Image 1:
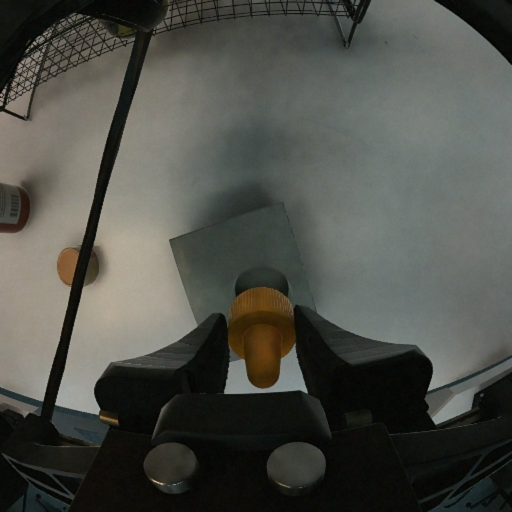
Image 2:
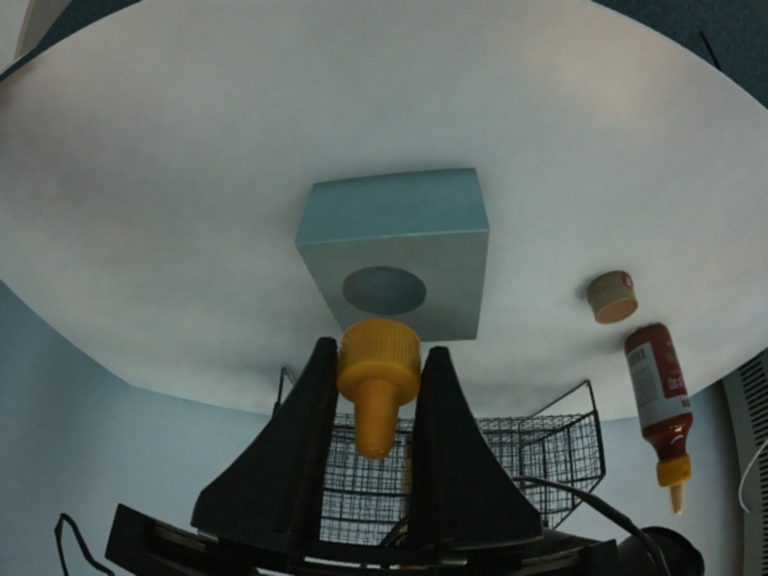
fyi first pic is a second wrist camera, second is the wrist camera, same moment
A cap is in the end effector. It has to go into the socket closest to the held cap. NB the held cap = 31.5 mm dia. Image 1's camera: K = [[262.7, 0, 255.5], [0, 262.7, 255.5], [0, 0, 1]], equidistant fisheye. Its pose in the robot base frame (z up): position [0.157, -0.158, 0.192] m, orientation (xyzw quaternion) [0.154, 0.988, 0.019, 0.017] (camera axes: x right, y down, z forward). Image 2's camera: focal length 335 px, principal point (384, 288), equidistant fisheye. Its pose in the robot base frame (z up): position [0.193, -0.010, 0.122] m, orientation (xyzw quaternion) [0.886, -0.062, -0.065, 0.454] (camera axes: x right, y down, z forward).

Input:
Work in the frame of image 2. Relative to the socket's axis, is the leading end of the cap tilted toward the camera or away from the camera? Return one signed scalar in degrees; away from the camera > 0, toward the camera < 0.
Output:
16

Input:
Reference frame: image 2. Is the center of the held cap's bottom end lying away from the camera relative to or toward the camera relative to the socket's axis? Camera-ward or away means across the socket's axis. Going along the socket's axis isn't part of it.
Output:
toward

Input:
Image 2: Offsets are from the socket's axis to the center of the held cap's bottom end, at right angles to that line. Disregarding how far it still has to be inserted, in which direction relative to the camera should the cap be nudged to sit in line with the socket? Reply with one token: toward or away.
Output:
away
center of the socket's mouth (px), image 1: (261, 297)
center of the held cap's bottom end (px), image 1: (261, 315)
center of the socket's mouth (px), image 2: (384, 293)
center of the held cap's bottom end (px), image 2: (380, 346)
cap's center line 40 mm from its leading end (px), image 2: (374, 440)
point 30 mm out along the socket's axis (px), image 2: (379, 355)
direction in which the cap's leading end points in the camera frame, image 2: [0.05, -0.62, 0.78]
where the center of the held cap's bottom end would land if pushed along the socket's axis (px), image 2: (384, 288)
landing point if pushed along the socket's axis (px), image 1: (261, 303)
